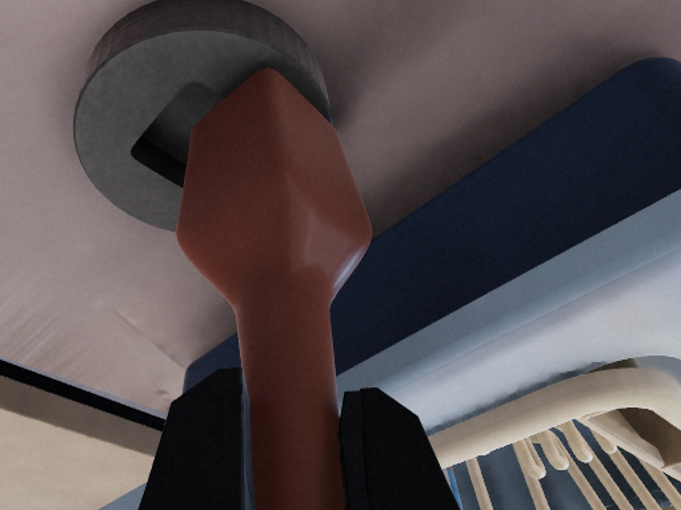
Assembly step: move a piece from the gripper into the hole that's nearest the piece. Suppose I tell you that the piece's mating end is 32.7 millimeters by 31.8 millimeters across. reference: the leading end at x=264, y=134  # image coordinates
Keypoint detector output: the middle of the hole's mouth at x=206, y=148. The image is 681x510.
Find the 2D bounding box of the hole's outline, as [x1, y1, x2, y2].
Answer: [123, 75, 289, 207]
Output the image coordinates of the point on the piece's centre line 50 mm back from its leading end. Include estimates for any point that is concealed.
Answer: x=277, y=270
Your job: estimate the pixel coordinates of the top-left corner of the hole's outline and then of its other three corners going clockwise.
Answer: x=192, y=75, x=289, y=142, x=217, y=207, x=123, y=154
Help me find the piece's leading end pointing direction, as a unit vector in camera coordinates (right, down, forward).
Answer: [-0.06, -0.72, 0.69]
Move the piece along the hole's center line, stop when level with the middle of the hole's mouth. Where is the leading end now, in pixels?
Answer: x=264, y=128
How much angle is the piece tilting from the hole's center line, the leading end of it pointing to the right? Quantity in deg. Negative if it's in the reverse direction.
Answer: 0
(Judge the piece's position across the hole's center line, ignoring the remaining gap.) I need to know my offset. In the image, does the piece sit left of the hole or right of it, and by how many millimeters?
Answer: Right of it, 17 mm
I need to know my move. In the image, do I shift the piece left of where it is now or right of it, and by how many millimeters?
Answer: Left of it, 17 mm
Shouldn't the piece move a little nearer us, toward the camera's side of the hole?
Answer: No
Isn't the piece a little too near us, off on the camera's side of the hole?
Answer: Yes
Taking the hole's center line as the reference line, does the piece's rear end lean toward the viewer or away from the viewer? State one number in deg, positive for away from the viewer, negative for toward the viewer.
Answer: -1
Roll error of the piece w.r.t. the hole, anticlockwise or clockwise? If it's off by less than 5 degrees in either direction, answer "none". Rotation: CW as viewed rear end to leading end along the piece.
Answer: clockwise
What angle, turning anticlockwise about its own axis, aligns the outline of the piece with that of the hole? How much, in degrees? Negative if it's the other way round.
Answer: +7
